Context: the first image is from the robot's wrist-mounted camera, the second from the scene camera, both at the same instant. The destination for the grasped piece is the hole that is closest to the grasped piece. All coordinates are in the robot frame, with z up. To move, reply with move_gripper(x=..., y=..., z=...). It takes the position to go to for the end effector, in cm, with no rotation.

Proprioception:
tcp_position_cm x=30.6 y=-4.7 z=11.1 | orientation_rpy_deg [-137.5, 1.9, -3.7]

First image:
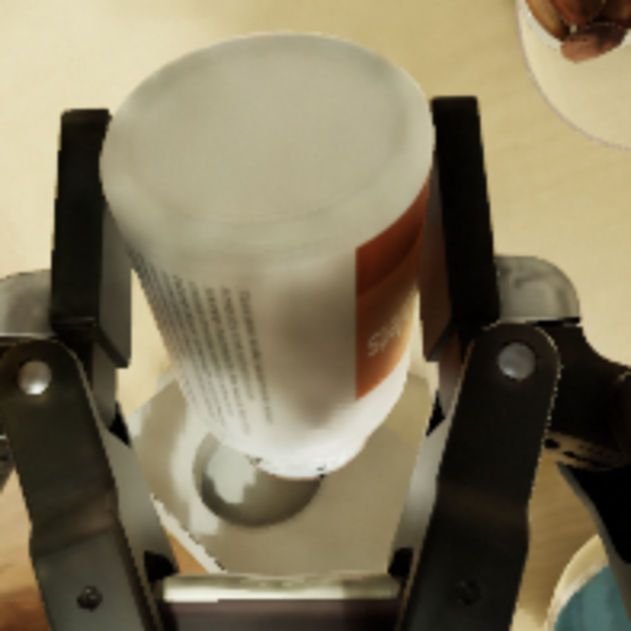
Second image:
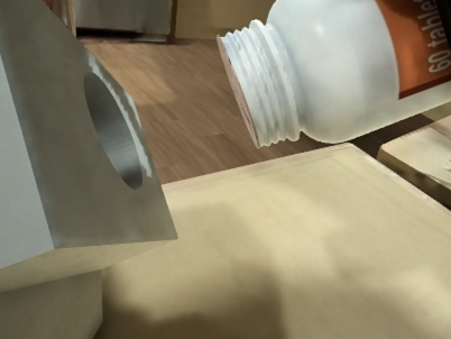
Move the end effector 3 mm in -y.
move_gripper(x=30.6, y=-5.0, z=11.1)
